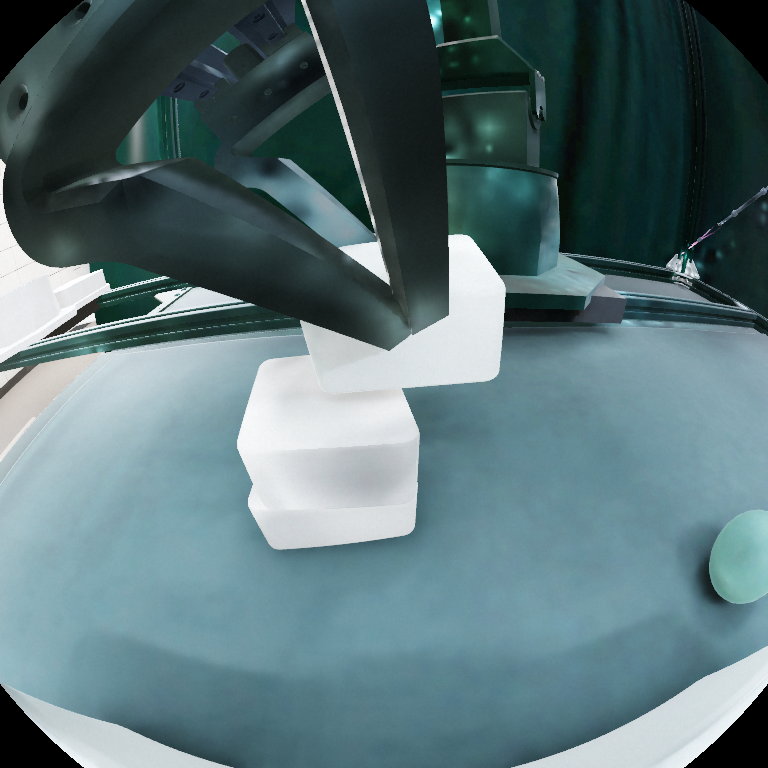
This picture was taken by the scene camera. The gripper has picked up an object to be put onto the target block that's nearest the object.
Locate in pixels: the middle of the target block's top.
(323, 389)
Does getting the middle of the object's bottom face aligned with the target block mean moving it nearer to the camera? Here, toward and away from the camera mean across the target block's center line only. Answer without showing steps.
Yes
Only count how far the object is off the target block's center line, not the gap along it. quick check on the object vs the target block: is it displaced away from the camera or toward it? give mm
away from the camera, 9.6 mm
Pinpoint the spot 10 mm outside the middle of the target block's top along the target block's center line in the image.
(317, 353)
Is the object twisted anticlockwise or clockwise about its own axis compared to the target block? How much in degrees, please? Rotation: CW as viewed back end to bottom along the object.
11 degrees clockwise
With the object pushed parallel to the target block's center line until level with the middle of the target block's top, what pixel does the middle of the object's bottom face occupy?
(407, 363)
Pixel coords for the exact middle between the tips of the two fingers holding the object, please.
(420, 310)
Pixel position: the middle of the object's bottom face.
(407, 339)
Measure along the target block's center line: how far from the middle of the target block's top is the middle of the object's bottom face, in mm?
7.2 mm
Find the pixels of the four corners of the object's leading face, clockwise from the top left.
(340, 312), (470, 301), (504, 381), (317, 396)
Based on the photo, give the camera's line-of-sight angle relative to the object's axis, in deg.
58
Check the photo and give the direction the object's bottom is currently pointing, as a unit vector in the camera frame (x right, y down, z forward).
[0.12, 0.77, 0.63]
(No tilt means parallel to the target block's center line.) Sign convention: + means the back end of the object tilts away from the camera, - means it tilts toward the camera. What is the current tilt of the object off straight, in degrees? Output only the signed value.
-6
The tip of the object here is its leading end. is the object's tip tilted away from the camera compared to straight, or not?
yes
